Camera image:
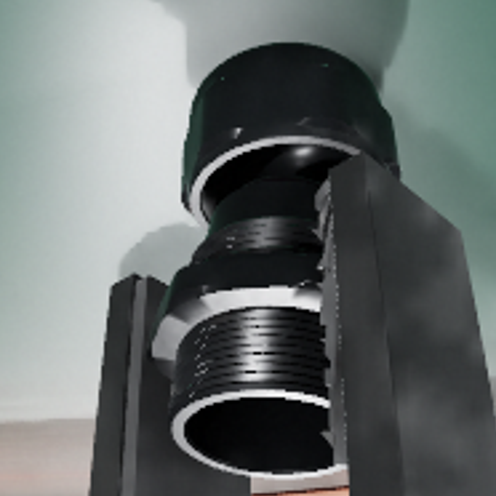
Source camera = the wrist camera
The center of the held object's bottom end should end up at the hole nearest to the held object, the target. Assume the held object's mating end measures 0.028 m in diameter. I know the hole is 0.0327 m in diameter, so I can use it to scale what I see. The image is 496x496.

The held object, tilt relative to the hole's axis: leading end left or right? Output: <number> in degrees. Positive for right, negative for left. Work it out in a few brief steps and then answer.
Leading end at (286,212)
30 mm back along its center line: (278,352)
If it were straight, that would be at (294,360)
The difference has a component of 15.7 px left
At about 6.13 px/mm, that's 15.7 / 6.13 = 2.6 mm
Its tail end leans asin(2.6 / 30) = 5° that way, so its leading end points right
Answer: +5

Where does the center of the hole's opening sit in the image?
(291,202)

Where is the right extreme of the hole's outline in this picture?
(380,197)

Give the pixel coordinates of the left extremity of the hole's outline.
(201,207)

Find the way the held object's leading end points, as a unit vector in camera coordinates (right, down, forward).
[0.06, -0.75, 0.66]

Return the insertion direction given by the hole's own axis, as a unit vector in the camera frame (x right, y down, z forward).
[-0.03, -0.81, 0.58]

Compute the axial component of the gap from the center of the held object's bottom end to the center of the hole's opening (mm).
2.5 mm

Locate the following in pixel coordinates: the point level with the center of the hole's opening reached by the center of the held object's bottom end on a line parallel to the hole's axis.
(286,201)

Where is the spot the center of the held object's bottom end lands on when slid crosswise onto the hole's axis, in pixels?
(291,212)
